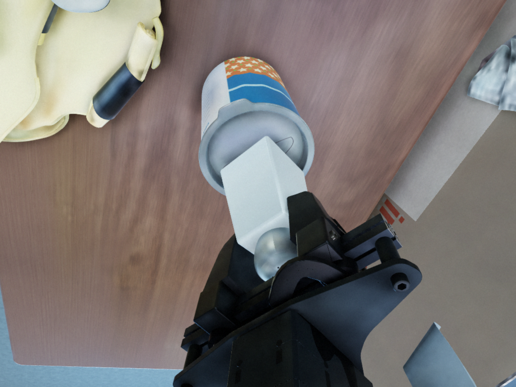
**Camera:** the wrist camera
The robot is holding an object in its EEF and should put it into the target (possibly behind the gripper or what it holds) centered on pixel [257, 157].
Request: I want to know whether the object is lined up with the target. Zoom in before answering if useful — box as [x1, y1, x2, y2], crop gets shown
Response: [90, 50, 360, 320]
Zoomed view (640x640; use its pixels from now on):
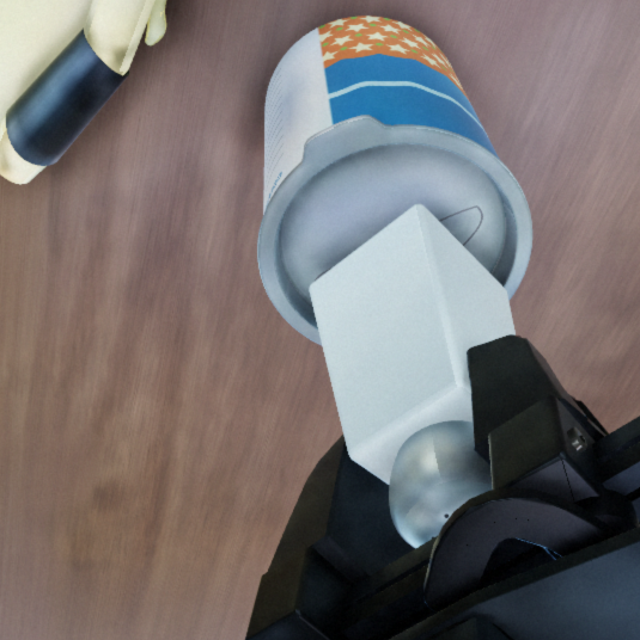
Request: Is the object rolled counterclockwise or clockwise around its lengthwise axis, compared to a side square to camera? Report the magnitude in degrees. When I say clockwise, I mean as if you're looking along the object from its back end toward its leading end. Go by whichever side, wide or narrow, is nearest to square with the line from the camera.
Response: counterclockwise, 29 degrees
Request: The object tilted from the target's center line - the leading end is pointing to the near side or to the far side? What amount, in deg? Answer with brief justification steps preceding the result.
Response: If it were straight, the object would be seen about 37° from end-on
It's seen about 38° from end-on
Its back end leans 38 - 37 = 1° to the far side, so its leading end points to the near side
Answer: near side, 1 degree
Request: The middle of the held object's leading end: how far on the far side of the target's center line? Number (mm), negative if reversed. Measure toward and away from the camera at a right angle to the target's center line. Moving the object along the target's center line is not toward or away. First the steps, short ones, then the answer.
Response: Leading end at (409, 287), target at (397, 255)
Gap along the axis ≈ 2.3 mm
Pushed straight in, it lands at (408, 282)
Its miss has a component of 28.0 px to the far side
Scale that way ≈ 3.35 px/mm
Offset = 28.0 / 3.35 = 8.4 mm
Answer: 8.4
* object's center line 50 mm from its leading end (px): (442, 437)
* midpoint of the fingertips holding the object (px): (444, 417)
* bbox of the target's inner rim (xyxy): [276, 144, 516, 348]
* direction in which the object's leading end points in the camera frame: [-0.12, -0.65, 0.75]
